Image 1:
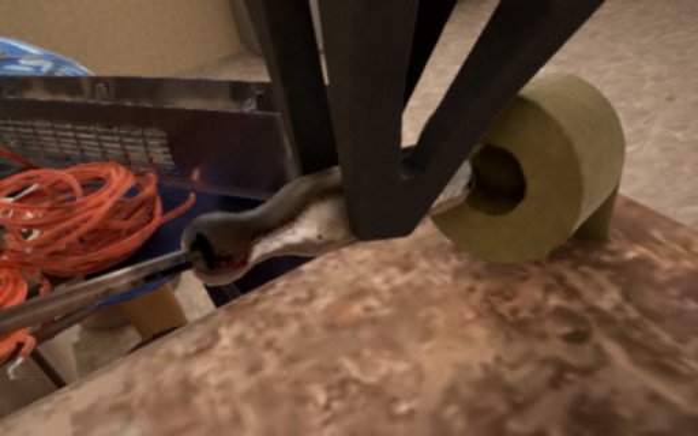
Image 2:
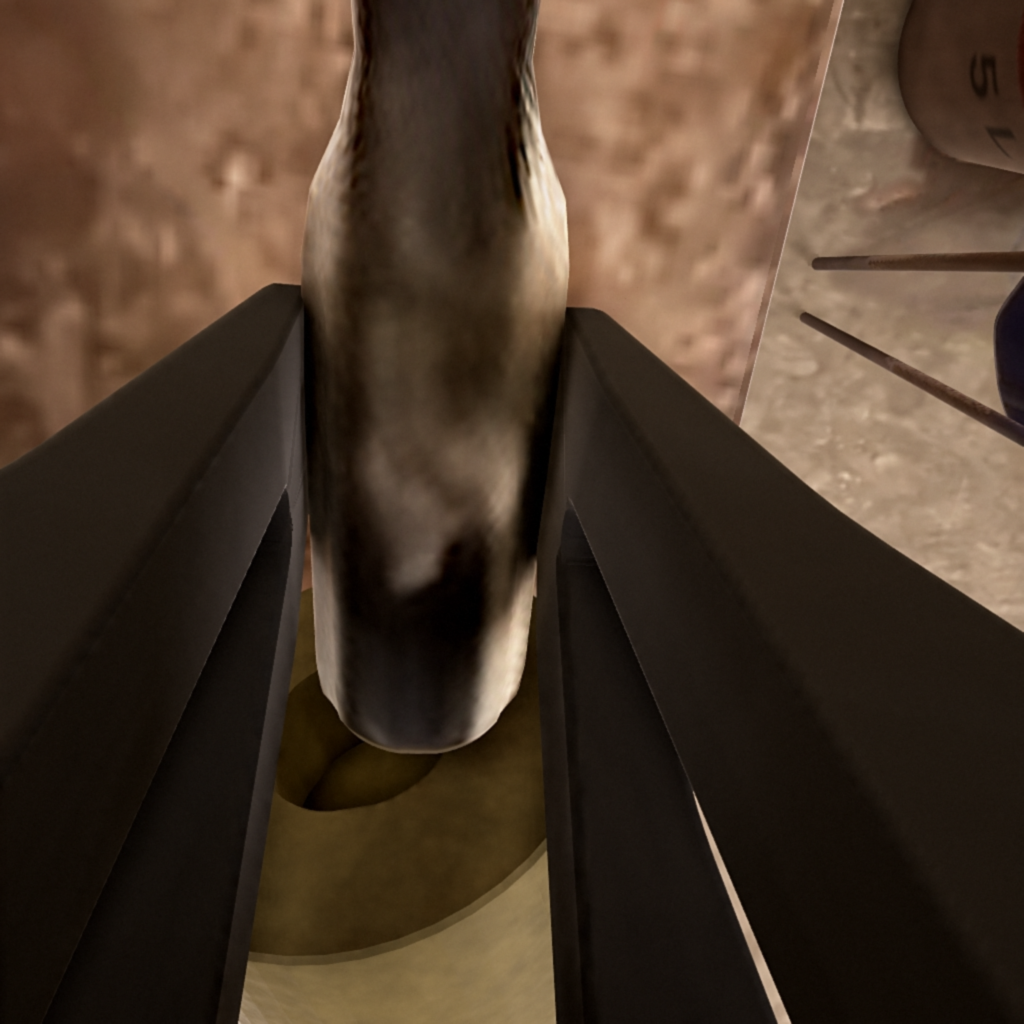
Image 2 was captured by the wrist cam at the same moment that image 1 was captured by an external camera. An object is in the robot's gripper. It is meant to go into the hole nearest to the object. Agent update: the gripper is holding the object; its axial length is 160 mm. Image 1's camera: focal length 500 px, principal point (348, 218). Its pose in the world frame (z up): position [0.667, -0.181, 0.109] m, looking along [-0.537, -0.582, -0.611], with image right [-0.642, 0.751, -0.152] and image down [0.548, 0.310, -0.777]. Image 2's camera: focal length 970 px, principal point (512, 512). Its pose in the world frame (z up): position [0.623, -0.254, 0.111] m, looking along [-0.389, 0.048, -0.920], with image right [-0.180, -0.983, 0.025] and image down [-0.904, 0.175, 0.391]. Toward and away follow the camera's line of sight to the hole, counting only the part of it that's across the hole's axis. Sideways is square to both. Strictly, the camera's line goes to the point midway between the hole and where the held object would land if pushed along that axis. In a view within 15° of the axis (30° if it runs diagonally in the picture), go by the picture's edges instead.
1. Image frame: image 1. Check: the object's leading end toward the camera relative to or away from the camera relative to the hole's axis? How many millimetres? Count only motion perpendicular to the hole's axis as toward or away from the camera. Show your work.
Image 1: leading end at (456, 168), hole at (488, 180)
Image 2: leading end at (420, 701), hole at (360, 724)
Let g be the gap along the axis, d the offset away from image 1's camera, and s the offset downward in image 1
s ≈ -6.8 mm
In image 1 it looks 5.0 mm out along the axis: 0.54 g + 0.84 d + 0.04 s = 5.0
In image 2 it looks 5.7 mm across the axis (right is positive): 0.92 d - 0.39 s = 5.7
Solving: g = 4.6 mm, d = 3.3 mm
Answer: Away, 3.3 mm
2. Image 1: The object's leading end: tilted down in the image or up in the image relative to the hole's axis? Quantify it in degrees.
Down, 8°
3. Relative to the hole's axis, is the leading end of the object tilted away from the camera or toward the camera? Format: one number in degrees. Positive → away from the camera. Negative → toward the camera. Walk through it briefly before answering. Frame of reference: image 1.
If it were straight, the object would be seen about 35° from end-on
It's seen about 47° from end-on
Its tail end leans 47 - 35 = 12° away from the camera, so its leading end points toward the camera
Answer: -12
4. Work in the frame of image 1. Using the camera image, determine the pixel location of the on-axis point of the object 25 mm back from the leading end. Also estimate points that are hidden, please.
(378, 195)
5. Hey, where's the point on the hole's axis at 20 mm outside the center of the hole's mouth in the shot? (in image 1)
(447, 206)
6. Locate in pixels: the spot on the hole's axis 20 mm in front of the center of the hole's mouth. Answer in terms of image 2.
(297, 569)
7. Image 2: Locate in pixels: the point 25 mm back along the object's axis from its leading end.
(426, 468)
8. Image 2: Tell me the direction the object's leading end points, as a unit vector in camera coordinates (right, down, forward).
[-0.07, 0.82, 0.56]
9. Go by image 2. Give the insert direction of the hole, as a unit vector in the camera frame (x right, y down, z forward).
[0.17, 0.78, 0.60]
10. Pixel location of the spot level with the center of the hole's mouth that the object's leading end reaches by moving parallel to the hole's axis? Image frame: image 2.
(431, 735)
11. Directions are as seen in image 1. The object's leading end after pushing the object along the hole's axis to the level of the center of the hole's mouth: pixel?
(465, 163)
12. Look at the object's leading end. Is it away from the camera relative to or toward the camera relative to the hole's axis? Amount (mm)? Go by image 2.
Toward, 4.7 mm
